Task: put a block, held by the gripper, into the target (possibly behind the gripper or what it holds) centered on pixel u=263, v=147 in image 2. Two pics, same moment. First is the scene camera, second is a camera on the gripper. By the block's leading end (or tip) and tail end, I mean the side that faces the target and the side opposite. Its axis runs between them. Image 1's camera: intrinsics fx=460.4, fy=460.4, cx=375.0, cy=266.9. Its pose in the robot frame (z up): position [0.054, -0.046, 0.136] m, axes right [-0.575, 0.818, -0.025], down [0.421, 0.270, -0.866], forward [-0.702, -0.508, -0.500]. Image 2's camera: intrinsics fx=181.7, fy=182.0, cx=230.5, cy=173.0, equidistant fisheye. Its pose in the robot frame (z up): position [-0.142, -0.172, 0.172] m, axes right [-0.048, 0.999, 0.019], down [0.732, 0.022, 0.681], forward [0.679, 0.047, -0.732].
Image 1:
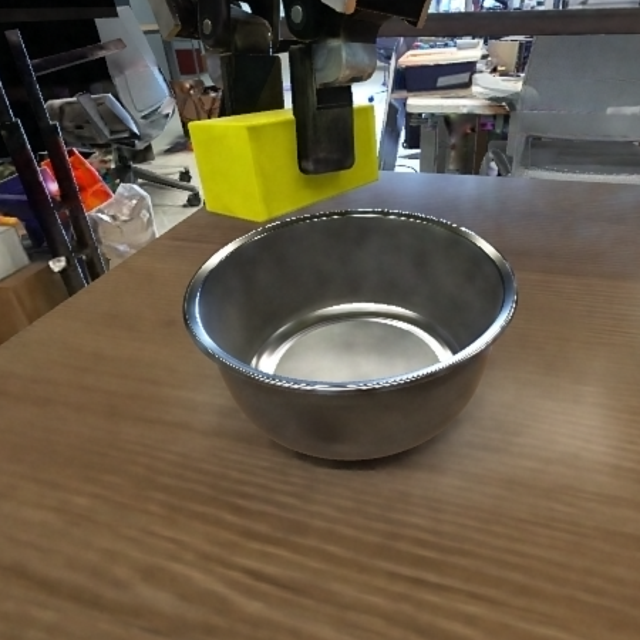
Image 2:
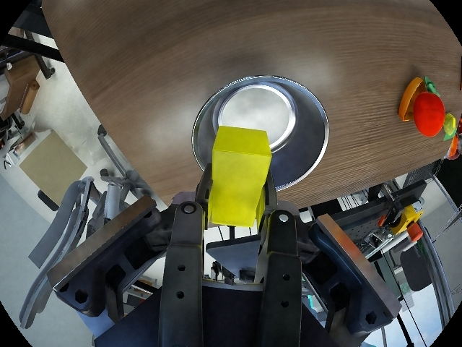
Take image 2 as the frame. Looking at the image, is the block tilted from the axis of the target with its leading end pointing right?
yes

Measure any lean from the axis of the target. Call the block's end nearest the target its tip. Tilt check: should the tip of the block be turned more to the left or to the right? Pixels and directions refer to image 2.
left

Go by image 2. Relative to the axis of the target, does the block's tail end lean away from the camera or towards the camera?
towards

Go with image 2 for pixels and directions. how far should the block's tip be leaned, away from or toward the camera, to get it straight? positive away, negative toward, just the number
-5.9°

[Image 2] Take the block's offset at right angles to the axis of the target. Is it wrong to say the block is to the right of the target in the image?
Yes

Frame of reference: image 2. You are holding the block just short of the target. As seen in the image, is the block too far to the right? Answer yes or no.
No

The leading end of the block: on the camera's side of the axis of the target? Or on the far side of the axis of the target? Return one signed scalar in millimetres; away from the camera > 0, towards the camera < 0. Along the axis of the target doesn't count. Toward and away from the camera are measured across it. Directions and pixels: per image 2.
-6

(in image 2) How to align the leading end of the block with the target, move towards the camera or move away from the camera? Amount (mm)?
away, 6 mm
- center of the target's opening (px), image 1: [351, 272]
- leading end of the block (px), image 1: [299, 195]
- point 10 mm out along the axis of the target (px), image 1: [349, 248]
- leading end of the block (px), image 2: [238, 166]
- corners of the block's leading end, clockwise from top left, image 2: [219, 124], [266, 130], [252, 198], [216, 194]
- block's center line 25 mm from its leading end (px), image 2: [236, 191]
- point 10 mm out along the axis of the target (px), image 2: [265, 154]
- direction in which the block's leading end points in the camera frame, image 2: [0.07, -0.61, 0.79]
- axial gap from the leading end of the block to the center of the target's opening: 25 mm
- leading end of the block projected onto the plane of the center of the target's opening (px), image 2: [236, 146]
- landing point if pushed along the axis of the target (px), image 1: [306, 256]
